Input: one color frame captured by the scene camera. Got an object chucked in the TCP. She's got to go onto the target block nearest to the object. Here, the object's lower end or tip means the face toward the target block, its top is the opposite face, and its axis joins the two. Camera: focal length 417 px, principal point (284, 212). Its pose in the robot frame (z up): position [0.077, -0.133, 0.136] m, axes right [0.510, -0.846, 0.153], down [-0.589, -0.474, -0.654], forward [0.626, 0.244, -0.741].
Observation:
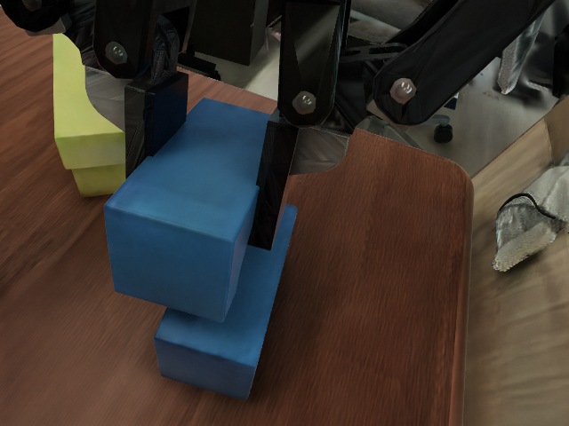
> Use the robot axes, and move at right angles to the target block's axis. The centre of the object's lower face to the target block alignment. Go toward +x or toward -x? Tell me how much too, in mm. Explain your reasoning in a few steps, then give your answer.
Move to the right ≈ 9.1 mm, along [0.55, -0.84, 0.00]
Move further from the camera ≈ -6.8 mm, along [0.84, 0.55, 0.00]
x: 9.1 × 0.55 + -6.8 × 0.84 = -0.7 mm
So: -x, 0.7 mm
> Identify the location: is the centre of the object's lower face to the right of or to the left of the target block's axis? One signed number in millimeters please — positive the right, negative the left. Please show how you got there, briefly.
Lower end at (208, 232), target block at (236, 262)
Gap along the axis ≈ 5.1 mm
Pushed straight on, it lands at (208, 242)
Its miss has a component of 29.3 px to the left
Scale that way ≈ 3.24 px/mm
Offset = 29.3 / 3.24 = 9.0 mm
So: -9.0
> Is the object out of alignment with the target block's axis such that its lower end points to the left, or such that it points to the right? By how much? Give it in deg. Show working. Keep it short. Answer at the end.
Lower end at (208, 232)
20 mm back along its center line: (213, 180)
If it were straight, that would be at (210, 187)
The difference has a component of 2.1 px to the right
At about 3.71 px/mm, that's 2.1 / 3.71 = 0.6 mm
Its top leans asin(0.6 / 20) = 2° that way, so its lower end points to the left
So: Left, 2 deg
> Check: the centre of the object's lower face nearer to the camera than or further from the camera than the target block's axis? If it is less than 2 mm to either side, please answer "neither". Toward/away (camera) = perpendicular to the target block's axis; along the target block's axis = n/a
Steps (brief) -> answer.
Lower end at (208, 232), target block at (236, 262)
Gap along the axis ≈ 5.1 mm
Pushed straight on, it lands at (208, 242)
Its miss has a component of 17.7 px further from the camera
Scale that way ≈ 2.62 px/mm
Offset = 17.7 / 2.62 = 6.8 mm
So: Further
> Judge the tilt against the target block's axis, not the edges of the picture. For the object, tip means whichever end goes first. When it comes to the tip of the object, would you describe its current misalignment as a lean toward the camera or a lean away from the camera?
Toward
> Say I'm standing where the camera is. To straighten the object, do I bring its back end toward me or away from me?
Toward
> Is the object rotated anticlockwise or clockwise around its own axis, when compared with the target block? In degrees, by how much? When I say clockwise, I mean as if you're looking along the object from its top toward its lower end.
Clockwise, 1 deg
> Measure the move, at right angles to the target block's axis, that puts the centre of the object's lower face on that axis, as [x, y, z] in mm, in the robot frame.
[-0.7, -11.3, 0.0]
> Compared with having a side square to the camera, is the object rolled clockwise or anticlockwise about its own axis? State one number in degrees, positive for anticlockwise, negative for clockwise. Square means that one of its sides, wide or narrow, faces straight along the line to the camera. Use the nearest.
-17
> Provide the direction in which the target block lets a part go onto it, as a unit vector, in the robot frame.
[0.00, 0.00, -1.00]
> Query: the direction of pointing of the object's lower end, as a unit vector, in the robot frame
[-0.14, -0.06, -0.99]
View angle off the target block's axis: 34 deg
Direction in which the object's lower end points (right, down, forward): [-0.17, 0.76, 0.63]
